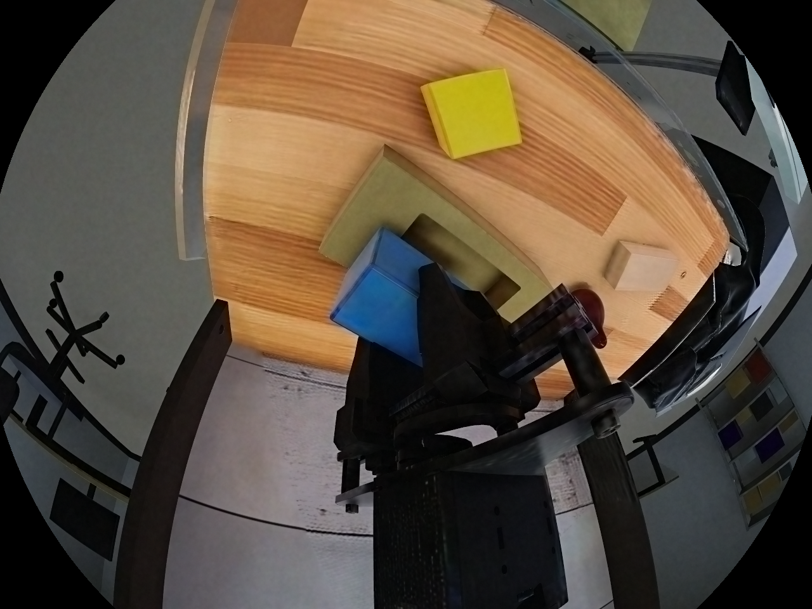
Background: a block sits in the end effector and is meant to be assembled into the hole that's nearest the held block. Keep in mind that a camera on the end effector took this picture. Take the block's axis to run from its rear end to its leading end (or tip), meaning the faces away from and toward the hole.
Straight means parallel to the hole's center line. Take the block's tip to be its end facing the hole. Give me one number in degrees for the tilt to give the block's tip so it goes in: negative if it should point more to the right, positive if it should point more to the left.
+5.1°
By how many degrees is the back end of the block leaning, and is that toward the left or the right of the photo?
5.1°, toward the left.
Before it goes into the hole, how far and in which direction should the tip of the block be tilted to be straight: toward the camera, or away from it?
2.9° toward the camera
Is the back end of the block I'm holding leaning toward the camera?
Yes.
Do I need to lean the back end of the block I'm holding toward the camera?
No.
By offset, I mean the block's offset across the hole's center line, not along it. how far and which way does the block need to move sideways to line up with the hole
15.2 mm right
